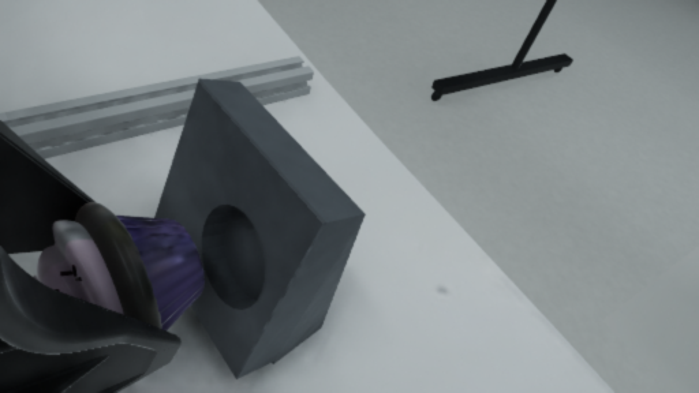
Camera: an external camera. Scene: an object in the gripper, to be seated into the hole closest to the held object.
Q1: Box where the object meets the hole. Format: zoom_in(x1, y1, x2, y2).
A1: zoom_in(60, 103, 350, 393)
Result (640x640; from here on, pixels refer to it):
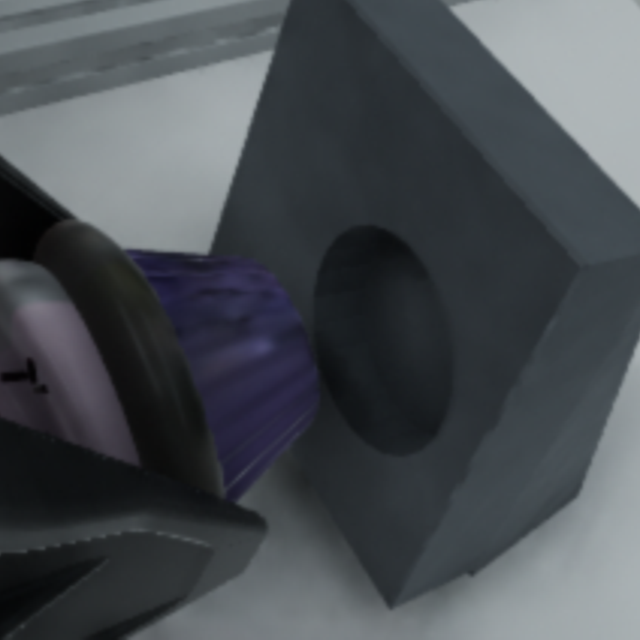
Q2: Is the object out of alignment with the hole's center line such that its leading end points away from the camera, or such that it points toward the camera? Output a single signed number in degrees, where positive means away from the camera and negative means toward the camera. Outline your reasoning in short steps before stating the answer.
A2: If it were straight, the object would be seen about 61° from end-on
It's seen about 72° from end-on
Its tail end leans 72 - 61 = 11° away from the camera, so its leading end points toward the camera
=> -11
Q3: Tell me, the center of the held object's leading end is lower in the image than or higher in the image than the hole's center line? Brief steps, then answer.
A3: Leading end at (280, 339), hole at (378, 341)
Gap along the axis ≈ 16.3 mm
Pushed straight in, it lands at (364, 320)
Its miss has a component of 23.1 px up in the image
Scale that way ≈ 5.66 px/mm
Offset = 23.1 / 5.66 = 4.1 mm
=> higher
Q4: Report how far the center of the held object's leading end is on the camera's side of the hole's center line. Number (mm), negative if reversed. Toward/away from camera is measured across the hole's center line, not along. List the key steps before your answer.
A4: Leading end at (280, 339), hole at (378, 341)
Gap along the axis ≈ 16.3 mm
Pushed straight in, it lands at (364, 320)
Its miss has a component of 8.7 px away from the camera
Scale that way ≈ 3.21 px/mm
Offset = 8.7 / 3.21 = 2.7 mm
=> -2.7
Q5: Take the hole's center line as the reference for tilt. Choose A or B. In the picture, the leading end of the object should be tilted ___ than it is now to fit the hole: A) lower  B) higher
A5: A
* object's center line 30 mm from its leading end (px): (88, 413)
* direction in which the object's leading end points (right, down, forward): [0.73, -0.29, 0.61]
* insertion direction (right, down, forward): [0.65, -0.11, 0.75]
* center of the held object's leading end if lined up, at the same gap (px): (294, 361)
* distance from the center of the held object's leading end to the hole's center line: 4.9 mm
